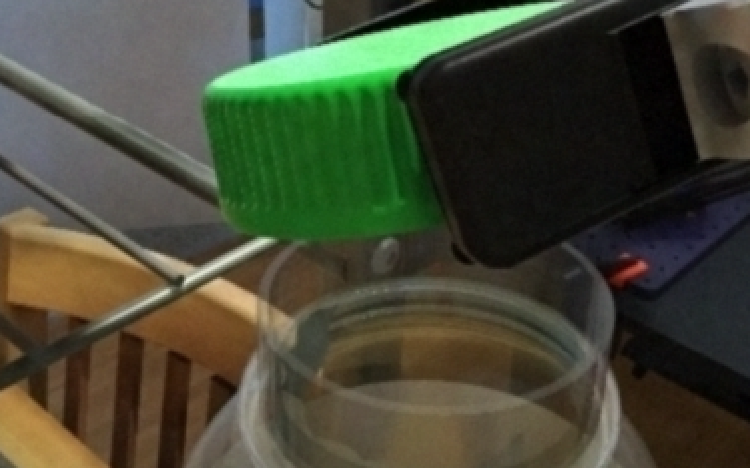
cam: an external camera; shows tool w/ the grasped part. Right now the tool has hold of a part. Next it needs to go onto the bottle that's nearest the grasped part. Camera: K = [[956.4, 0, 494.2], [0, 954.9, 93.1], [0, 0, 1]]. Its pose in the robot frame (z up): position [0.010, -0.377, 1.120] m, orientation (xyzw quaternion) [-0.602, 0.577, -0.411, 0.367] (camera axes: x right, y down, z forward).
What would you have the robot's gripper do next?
Swing the part's top 14° right and 14° closer to the camera, pivoting on its lower end. Then push it straight on.

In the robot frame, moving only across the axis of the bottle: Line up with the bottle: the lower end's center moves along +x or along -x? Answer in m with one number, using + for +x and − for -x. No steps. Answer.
-0.0004

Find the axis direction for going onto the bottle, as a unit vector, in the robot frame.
[0.00, 0.00, -1.00]

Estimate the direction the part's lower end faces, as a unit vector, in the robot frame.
[-0.24, -0.25, -0.94]
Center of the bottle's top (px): [438, 290]
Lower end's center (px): [449, 161]
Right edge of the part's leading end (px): [667, 119]
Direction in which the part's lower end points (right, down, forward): [0.19, 0.97, 0.16]
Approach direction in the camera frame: [-0.07, 0.92, 0.39]
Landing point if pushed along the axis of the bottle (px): [441, 289]
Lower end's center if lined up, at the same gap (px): [446, 162]
